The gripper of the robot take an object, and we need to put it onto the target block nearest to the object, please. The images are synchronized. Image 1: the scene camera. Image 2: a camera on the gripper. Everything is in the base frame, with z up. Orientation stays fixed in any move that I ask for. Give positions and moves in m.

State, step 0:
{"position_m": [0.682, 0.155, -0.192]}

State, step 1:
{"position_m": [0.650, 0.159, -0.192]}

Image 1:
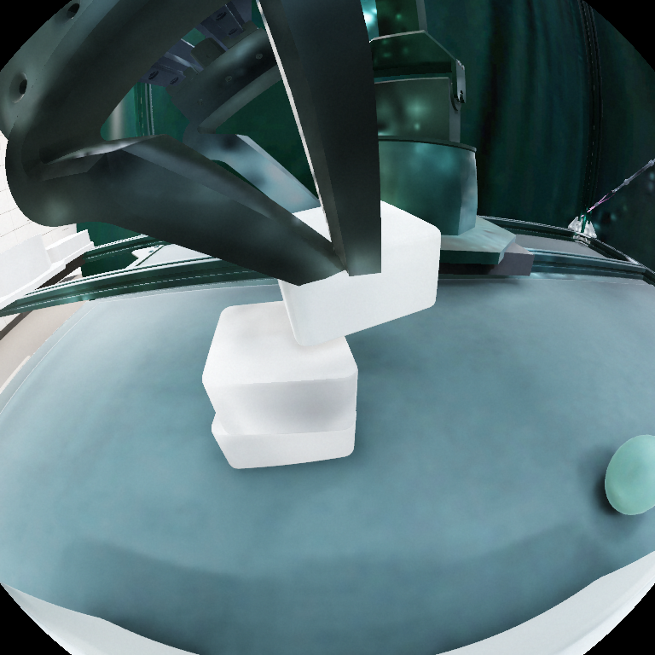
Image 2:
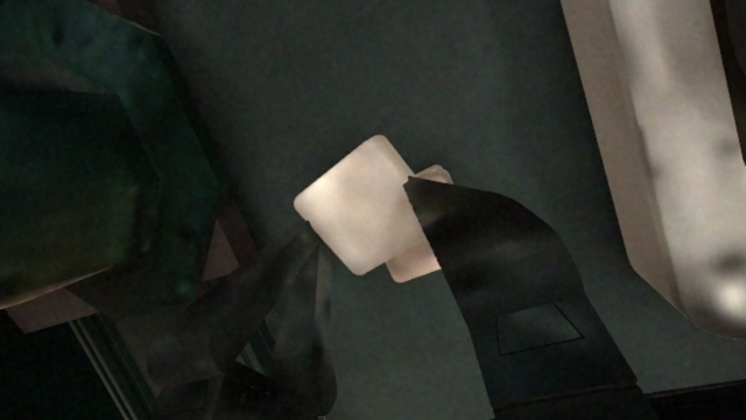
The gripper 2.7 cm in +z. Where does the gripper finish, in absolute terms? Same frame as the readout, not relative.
[0.650, 0.159, -0.165]
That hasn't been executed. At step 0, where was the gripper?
[0.682, 0.155, -0.192]
